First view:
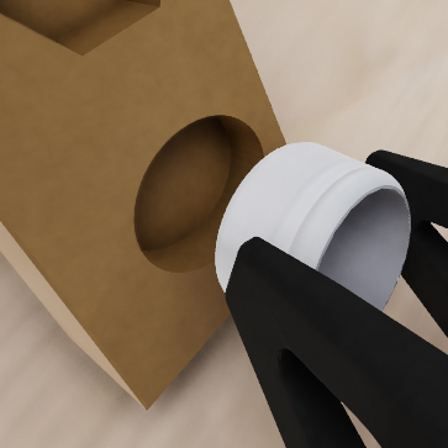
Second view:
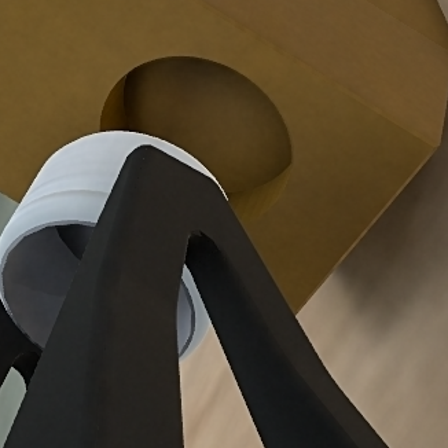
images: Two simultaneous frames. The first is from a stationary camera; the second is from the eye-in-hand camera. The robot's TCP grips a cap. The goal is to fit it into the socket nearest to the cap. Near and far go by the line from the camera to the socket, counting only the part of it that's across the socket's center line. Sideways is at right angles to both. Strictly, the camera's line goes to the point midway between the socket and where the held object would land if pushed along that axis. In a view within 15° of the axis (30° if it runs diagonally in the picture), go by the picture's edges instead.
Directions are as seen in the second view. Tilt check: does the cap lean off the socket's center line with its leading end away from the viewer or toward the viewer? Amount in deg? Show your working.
Leading end at (137, 213)
10 mm back along its center line: (118, 252)
If it were straight, that would be at (116, 249)
The difference has a component of 0.8 px away from the viewer
At about 5.01 px/mm, that's 0.8 / 5.01 = 0.2 mm
Its rear end leans asin(0.2 / 10) = 1° that way, so its leading end points toward the viewer
So: toward, 1 degree
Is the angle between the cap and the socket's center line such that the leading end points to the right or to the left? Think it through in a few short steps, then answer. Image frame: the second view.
Leading end at (137, 213)
10 mm back along its center line: (118, 252)
If it were straight, that would be at (116, 249)
The difference has a component of 3.7 px to the right
At about 6.7 px/mm, that's 3.7 / 6.7 = 0.6 mm
Its rear end leans asin(0.6 / 10) = 3° that way, so its leading end points to the left
So: left
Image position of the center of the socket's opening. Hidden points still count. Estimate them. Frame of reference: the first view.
(206, 192)
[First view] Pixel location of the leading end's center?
(276, 219)
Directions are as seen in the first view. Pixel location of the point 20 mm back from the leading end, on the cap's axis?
(357, 262)
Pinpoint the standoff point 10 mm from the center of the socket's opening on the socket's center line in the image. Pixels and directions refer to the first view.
(235, 207)
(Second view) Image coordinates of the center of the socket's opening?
(193, 147)
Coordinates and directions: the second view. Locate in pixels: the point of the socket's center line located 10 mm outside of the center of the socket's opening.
(176, 177)
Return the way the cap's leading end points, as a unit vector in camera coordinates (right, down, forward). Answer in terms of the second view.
[0.26, -0.58, 0.77]
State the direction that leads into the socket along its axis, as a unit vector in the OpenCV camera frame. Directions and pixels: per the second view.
[0.31, -0.55, 0.78]
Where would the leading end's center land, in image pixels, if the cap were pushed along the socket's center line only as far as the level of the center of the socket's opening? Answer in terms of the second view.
(179, 139)
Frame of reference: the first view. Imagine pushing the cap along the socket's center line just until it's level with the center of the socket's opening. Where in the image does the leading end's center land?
(201, 183)
